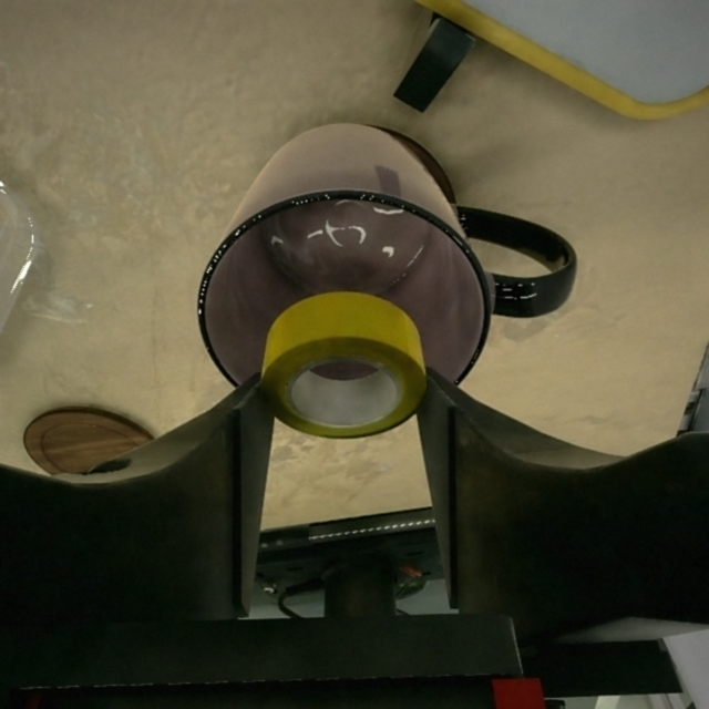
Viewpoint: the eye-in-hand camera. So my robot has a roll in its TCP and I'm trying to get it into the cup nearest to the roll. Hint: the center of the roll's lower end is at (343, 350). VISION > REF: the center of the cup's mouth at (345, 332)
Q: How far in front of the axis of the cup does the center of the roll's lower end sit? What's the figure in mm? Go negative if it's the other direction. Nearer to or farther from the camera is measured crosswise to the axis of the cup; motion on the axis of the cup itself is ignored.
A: -3

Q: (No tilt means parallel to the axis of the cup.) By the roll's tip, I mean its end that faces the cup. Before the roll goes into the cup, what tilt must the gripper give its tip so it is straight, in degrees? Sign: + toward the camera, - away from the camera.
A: -7.6°

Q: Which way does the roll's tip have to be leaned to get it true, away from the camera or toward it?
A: Away

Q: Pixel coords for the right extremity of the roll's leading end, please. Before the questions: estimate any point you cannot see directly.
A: (419, 350)

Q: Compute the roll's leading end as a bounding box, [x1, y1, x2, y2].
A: [267, 291, 420, 396]

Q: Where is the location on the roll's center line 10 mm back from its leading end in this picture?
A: (344, 375)

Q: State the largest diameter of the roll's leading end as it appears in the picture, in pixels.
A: 153 px

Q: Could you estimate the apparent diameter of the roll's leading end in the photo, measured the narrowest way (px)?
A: 105 px

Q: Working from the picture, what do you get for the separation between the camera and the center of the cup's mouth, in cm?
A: 14.1 cm

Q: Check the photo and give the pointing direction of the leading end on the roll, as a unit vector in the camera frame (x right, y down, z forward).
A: [-0.02, -0.74, 0.68]

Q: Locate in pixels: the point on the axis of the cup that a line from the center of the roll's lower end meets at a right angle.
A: (345, 341)

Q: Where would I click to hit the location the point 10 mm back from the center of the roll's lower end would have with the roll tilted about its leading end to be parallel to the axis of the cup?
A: (343, 372)

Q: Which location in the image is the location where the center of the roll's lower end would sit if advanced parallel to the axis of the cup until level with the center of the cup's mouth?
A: (344, 341)
